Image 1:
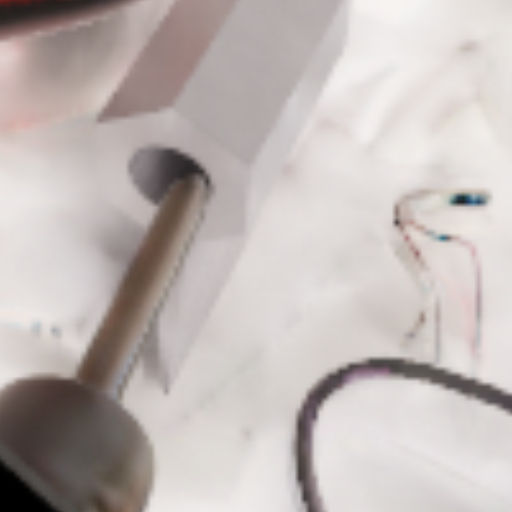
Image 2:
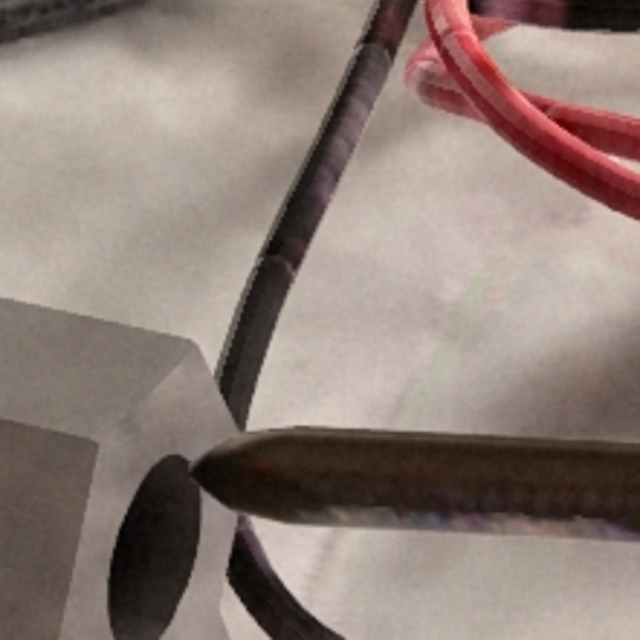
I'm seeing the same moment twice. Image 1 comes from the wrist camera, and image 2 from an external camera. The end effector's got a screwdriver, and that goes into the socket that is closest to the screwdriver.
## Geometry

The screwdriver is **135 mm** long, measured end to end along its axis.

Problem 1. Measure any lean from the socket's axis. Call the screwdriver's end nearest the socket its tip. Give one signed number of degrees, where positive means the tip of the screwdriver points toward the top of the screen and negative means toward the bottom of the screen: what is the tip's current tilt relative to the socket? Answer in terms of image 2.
-7.7
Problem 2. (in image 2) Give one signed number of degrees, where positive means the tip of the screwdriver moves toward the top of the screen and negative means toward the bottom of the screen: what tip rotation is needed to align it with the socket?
7.7
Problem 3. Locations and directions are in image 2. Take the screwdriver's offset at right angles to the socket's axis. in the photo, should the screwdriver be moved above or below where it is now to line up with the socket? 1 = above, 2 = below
2
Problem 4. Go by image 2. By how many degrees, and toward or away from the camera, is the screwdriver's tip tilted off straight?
5.4 degrees, away from the camera.
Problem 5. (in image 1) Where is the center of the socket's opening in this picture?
(170, 180)
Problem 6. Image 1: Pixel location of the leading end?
(197, 179)
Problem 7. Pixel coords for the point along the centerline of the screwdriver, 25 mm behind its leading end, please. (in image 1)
(138, 292)
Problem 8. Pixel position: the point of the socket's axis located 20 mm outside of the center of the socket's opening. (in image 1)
(110, 279)
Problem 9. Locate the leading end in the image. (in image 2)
(193, 469)
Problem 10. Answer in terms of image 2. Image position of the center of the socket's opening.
(155, 554)
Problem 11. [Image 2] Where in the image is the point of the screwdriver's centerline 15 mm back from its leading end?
(413, 484)
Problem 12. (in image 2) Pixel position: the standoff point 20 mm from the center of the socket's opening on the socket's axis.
(453, 624)
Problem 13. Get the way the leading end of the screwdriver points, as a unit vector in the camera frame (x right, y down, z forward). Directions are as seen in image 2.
[-0.89, -0.02, 0.45]
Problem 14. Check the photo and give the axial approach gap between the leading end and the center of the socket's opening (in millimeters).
1.6
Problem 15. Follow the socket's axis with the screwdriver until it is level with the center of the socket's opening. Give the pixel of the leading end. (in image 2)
(170, 463)
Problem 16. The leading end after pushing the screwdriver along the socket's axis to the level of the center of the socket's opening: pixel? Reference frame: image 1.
(202, 172)
